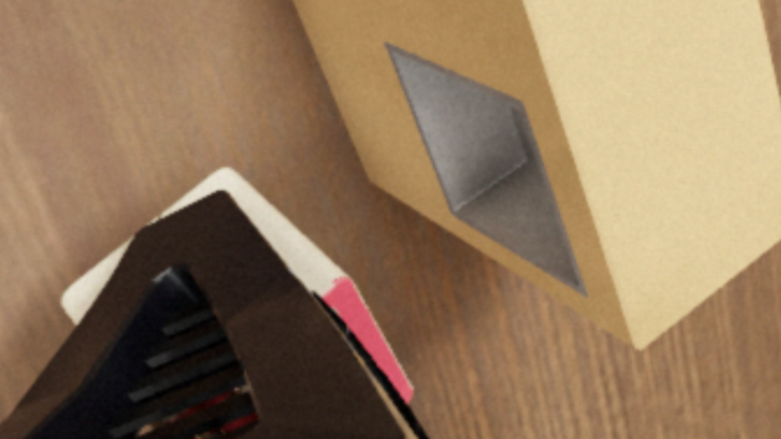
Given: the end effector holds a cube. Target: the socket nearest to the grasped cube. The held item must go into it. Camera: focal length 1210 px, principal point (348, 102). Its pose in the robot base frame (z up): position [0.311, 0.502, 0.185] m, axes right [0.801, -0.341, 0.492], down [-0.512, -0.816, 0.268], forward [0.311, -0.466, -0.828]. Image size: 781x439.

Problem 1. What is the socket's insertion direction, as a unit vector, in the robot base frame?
[1.00, 0.00, 0.00]

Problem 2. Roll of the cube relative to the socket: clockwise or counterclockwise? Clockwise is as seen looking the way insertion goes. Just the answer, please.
clockwise

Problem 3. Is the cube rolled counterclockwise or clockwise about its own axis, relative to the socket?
clockwise

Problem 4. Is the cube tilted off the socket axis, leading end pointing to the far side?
no

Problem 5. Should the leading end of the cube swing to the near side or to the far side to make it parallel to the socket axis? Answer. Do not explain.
far side

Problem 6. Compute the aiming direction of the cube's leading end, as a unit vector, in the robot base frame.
[0.99, 0.12, 0.01]

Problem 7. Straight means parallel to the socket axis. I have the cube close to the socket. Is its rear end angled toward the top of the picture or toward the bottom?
Bottom

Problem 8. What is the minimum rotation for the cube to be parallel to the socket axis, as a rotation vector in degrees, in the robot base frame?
[0, 1, -7]
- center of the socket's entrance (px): (482, 165)
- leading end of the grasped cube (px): (322, 277)
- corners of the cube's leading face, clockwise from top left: (227, 160), (349, 273), (418, 395), (301, 280)
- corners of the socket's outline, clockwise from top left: (391, 50), (519, 107), (580, 287), (453, 211)
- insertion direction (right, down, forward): [0.80, -0.51, 0.31]
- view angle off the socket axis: 68 deg
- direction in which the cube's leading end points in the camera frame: [0.76, -0.61, 0.24]
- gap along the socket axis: 0.0295 m
